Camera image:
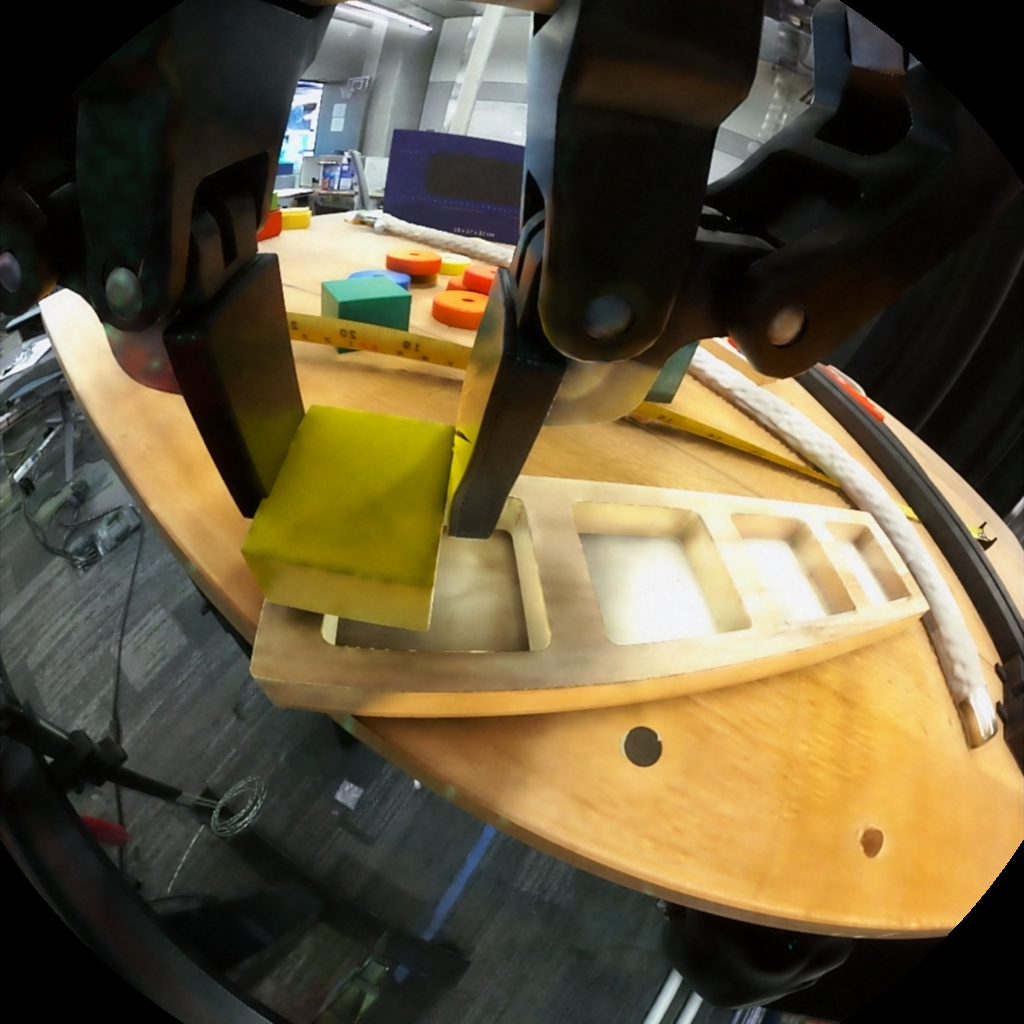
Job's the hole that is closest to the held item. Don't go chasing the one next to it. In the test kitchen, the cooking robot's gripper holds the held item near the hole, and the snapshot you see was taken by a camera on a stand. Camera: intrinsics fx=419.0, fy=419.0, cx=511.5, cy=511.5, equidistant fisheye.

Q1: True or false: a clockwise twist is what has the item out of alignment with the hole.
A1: True
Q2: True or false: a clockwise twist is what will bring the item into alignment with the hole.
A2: False
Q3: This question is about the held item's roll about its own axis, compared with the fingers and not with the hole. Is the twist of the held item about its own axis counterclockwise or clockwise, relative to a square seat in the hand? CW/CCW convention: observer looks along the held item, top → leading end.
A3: Clockwise
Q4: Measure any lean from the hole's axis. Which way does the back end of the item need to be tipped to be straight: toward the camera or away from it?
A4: The back end needs to be tipped away from the camera.
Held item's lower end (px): (364, 537)
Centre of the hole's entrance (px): (437, 560)
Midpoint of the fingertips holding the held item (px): (369, 491)
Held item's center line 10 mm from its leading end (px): (360, 503)
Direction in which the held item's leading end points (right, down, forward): [-0.22, 0.60, 0.77]
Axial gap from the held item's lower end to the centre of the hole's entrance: 0.005 m
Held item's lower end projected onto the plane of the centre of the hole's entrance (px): (365, 553)
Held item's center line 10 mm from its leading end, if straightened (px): (361, 498)
